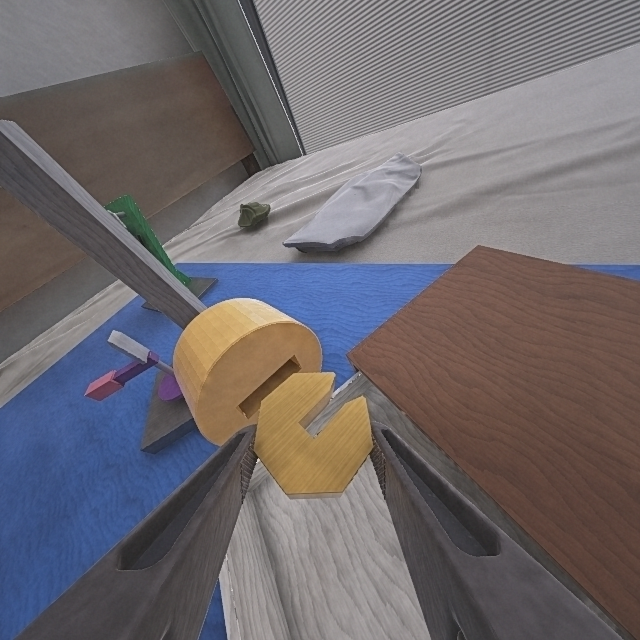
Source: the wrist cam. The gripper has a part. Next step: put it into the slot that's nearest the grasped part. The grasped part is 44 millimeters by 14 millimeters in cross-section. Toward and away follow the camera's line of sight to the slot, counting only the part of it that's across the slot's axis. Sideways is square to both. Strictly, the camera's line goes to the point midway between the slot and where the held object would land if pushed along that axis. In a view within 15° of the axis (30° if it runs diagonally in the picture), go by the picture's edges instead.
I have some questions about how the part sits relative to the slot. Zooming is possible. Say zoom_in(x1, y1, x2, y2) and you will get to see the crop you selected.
zoom_in(80, 230, 400, 550)
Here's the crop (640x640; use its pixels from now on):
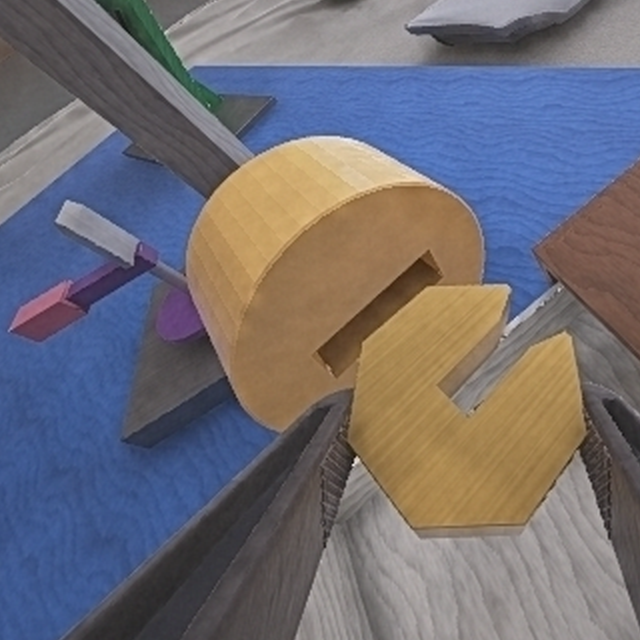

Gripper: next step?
Tilt the part's rear end 14 degrees to the near side, pivoting on its leading end. Roll it 8 degrees counterclockwise, as seen from its rear end. Move the part 25.5 mm to the far side. Then slide it straight in.

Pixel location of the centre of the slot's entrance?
(383,312)

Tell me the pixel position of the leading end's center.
(400,327)

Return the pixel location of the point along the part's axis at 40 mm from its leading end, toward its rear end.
(537,466)

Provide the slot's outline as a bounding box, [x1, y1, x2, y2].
[310, 249, 443, 379]

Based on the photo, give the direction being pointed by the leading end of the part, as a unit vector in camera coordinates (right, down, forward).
[-0.73, -0.49, 0.48]

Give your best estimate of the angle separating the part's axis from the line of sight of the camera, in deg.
65 degrees

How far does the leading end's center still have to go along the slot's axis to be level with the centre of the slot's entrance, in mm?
29.6 mm

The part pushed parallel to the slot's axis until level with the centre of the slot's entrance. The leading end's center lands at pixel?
(341,267)
